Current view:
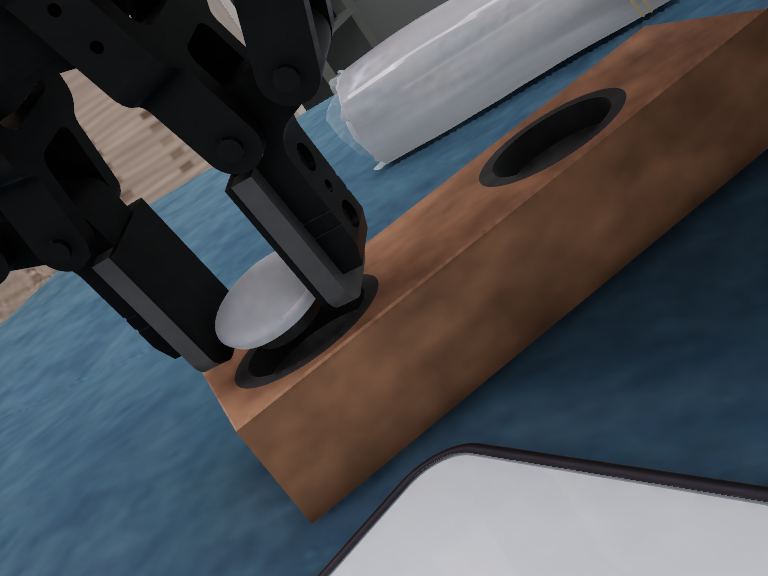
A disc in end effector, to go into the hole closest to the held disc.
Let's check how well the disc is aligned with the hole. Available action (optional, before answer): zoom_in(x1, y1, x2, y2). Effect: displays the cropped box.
zoom_in(230, 180, 470, 420)
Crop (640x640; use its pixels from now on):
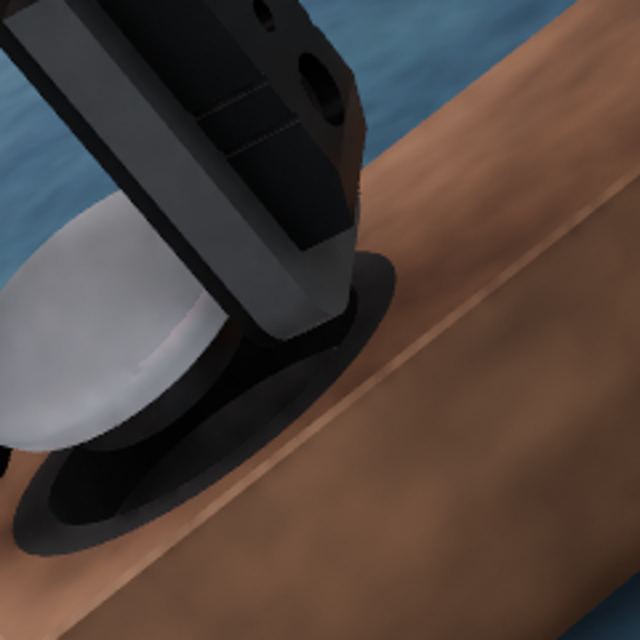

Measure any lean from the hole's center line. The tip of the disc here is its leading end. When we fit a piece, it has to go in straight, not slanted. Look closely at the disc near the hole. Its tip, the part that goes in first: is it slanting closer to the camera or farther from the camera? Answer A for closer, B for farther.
B

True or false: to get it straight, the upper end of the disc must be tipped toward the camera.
False

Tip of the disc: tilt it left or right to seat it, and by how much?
Left by 5°

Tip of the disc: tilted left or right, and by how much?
Right by 5°
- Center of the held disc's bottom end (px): (156, 363)
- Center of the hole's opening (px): (202, 398)
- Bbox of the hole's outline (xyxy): [48, 278, 358, 524]
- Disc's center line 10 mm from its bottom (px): (84, 287)
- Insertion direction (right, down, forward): [0.55, 0.77, 0.31]
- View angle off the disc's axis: 61 degrees
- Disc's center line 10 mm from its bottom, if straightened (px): (87, 273)
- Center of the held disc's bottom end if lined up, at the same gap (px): (166, 351)
